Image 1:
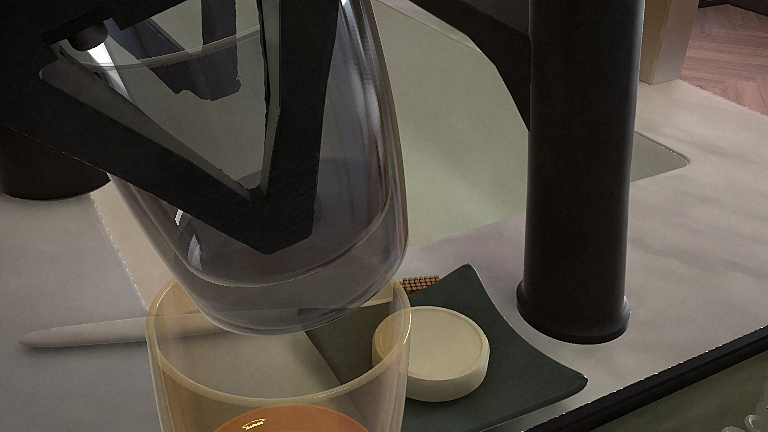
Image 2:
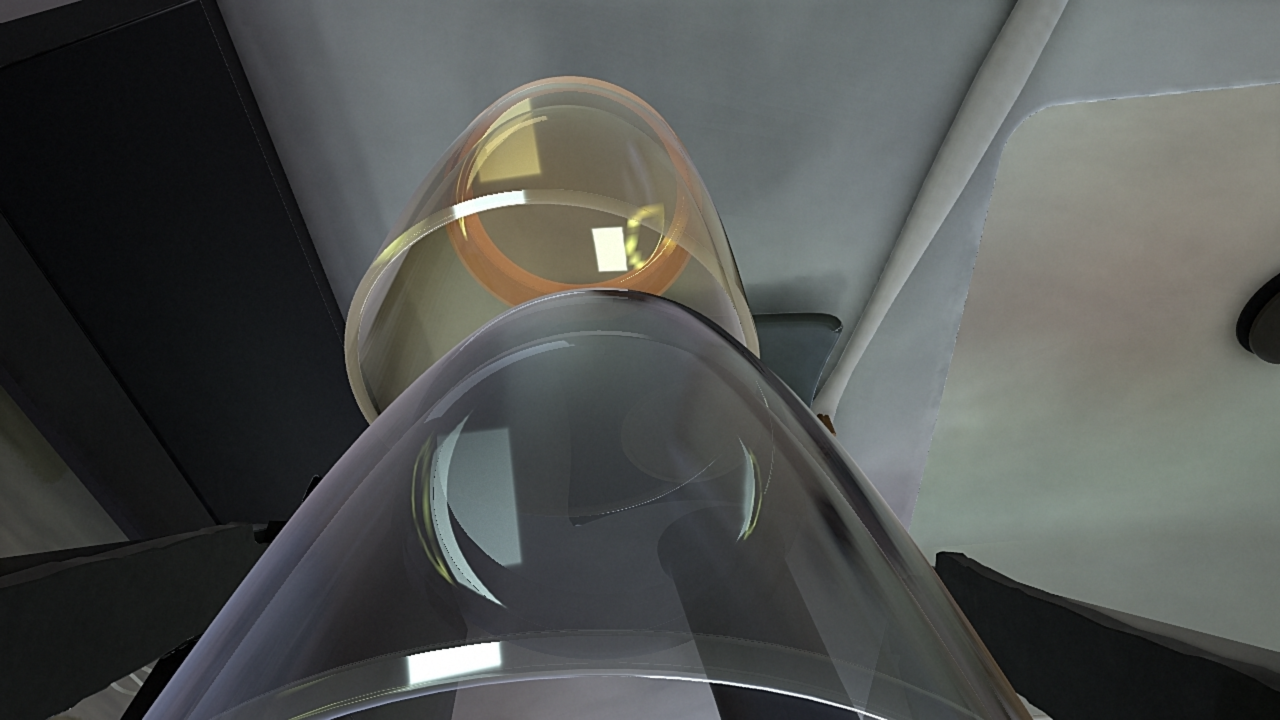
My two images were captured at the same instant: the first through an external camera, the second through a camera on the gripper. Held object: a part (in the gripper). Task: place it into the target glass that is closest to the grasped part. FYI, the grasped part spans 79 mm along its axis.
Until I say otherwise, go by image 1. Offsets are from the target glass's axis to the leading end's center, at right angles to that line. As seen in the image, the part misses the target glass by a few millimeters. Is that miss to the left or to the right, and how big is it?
To the right, 6.0 mm
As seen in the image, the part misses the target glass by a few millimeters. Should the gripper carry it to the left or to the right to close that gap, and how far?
To the left, 6.0 mm
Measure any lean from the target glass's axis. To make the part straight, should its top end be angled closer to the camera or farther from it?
It should be angled farther from the camera.
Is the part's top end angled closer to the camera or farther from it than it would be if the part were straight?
It's angled closer to the camera.
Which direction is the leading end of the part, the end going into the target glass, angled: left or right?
right
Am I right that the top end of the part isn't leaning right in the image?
Yes
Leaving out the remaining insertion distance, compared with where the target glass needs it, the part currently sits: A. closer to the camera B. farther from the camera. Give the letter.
B
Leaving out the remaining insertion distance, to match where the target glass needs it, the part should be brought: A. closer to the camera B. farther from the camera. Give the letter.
A
